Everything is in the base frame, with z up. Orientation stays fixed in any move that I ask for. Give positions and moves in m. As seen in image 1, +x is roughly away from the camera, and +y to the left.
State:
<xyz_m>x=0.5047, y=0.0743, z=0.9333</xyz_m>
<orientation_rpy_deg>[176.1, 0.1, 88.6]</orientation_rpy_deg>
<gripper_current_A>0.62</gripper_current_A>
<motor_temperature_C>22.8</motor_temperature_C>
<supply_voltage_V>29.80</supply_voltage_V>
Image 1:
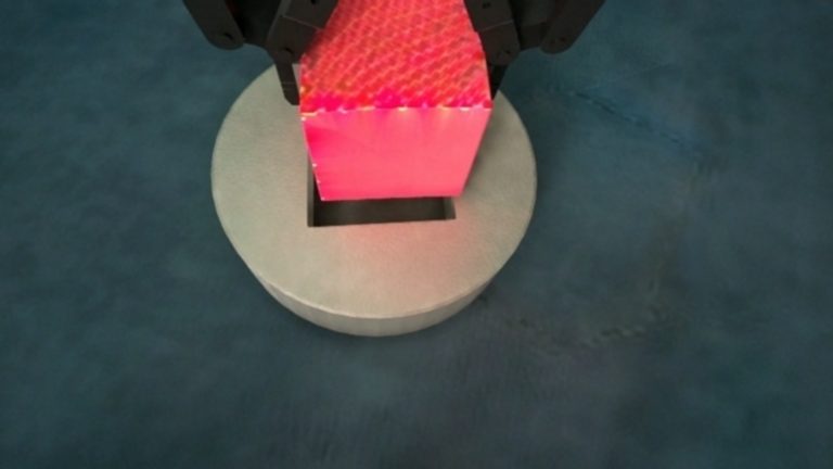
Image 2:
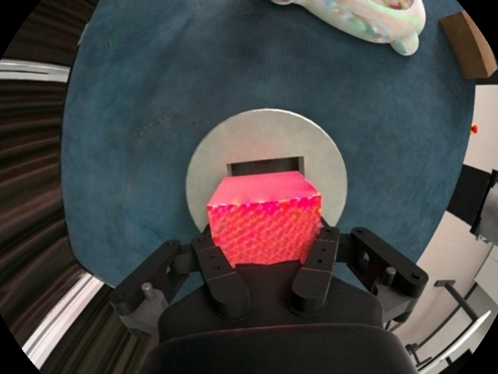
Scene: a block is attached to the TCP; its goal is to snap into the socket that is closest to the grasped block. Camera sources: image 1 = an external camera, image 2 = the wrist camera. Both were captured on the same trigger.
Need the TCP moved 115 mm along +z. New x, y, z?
x=0.5047, y=0.0743, z=1.0483
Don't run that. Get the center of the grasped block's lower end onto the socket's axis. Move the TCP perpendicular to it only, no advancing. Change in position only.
x=-0.0112, y=0.0054, z=0.0000
